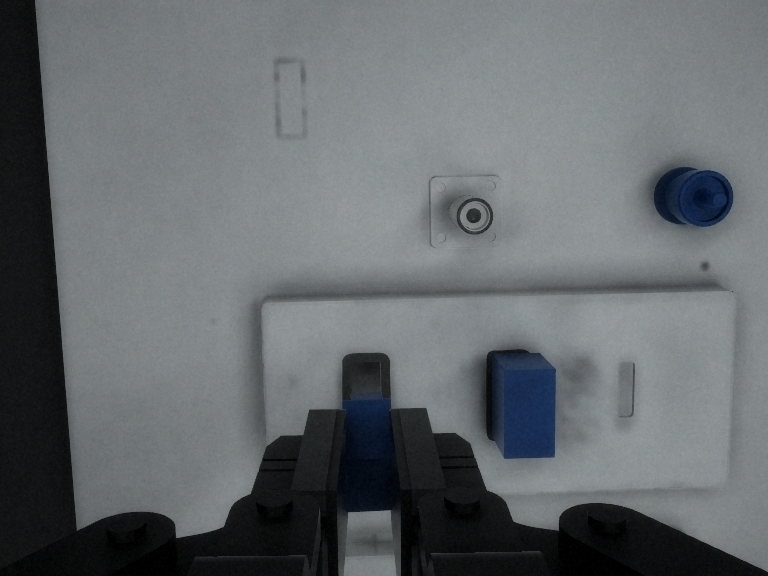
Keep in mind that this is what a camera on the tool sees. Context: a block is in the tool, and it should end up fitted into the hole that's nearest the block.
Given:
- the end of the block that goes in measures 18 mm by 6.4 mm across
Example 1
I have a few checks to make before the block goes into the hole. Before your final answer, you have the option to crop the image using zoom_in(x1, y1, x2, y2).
zoom_in(290, 290, 520, 520)
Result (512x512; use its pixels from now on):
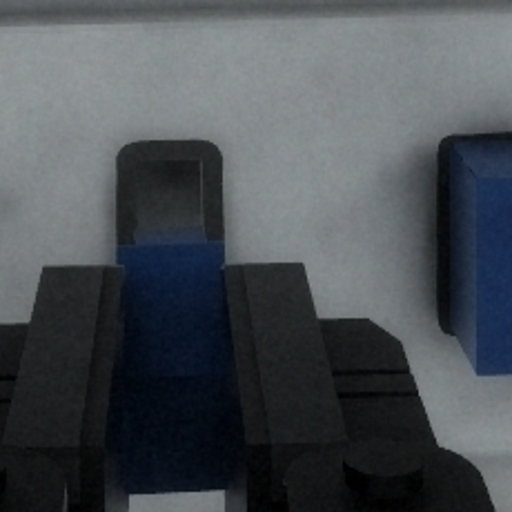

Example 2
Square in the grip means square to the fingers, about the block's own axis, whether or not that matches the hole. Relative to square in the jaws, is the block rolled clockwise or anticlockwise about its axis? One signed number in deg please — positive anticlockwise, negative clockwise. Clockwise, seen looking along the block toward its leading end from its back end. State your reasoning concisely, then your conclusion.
Across its leading end, its midline runs from (139, 321) to (209, 318)
Square in the fingers, that would run from (139, 320) to (209, 319)
So it's rolled about 2° anticlockwise
So: +2

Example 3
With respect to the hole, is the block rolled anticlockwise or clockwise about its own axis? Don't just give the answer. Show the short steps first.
Across its leading end, its midline runs from (139, 321) to (209, 318)
Matched to the hole, that would run from (139, 320) to (209, 318)
So it's rolled about 2° anticlockwise
So: Anticlockwise

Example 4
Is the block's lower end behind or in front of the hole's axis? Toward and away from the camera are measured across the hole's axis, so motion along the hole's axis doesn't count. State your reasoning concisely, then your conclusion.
Leading end at (174, 319), hole at (171, 245)
Gap along the axis ≈ 32.8 mm
Pushed straight in, it lands at (167, 223)
Its miss has a component of 22.1 px toward the viewer
Scale that way ≈ 8.8 px/mm
Offset = 22.1 / 8.8 = 2.5 mm
So: In front

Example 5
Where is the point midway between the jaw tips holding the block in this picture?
(175, 409)

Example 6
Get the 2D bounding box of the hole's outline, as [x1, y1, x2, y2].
[134, 158, 206, 331]

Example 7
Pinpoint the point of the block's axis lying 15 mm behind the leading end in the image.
(175, 379)

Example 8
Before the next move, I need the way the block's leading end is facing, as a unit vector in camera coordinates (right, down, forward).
[-0.02, -0.17, 0.99]

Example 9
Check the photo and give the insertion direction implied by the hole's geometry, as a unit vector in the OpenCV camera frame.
[-0.04, -0.15, 0.99]

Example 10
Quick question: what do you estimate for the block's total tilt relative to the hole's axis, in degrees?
1
